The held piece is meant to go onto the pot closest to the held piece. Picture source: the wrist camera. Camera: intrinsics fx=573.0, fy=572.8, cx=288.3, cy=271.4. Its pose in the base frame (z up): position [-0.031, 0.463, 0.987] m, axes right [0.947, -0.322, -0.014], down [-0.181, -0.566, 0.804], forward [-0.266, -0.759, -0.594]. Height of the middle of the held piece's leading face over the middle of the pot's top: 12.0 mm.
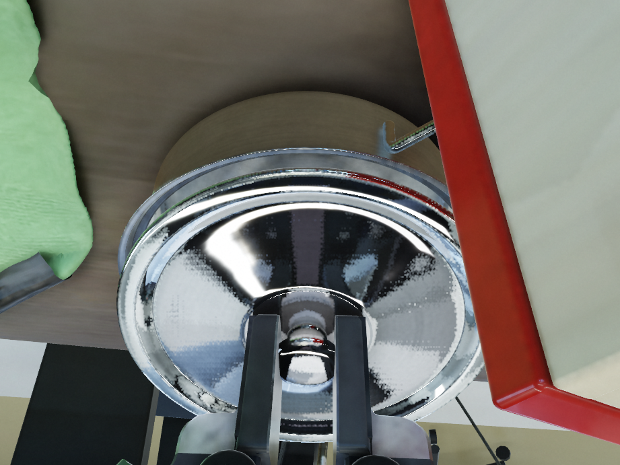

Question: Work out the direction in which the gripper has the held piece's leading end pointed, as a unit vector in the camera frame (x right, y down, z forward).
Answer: [0.04, -0.65, 0.76]

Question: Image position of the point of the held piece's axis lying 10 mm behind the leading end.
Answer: (306, 357)

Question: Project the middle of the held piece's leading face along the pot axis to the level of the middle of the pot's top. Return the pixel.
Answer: (306, 291)

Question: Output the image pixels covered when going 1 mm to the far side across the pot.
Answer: 2.1

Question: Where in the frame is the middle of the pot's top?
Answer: (303, 287)

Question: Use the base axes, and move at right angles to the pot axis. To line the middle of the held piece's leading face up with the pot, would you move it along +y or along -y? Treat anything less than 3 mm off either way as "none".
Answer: none

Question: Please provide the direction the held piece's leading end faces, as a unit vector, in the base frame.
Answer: [-0.05, -0.22, -0.97]

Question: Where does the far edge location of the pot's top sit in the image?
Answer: (304, 370)

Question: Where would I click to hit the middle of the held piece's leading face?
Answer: (307, 328)

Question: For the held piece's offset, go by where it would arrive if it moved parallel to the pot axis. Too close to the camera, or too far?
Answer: Too far.

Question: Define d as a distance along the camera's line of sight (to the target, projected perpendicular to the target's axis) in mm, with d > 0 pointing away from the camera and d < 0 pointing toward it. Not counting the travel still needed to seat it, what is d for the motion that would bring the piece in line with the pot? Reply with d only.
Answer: -1.8

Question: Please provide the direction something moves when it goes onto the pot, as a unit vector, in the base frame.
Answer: [0.00, 0.00, -1.00]

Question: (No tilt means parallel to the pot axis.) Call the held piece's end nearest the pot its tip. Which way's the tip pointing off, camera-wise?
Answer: Away from the camera.

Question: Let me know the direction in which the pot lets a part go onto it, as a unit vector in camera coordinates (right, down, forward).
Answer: [0.01, -0.80, 0.59]

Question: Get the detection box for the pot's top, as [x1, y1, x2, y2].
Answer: [118, 148, 489, 369]
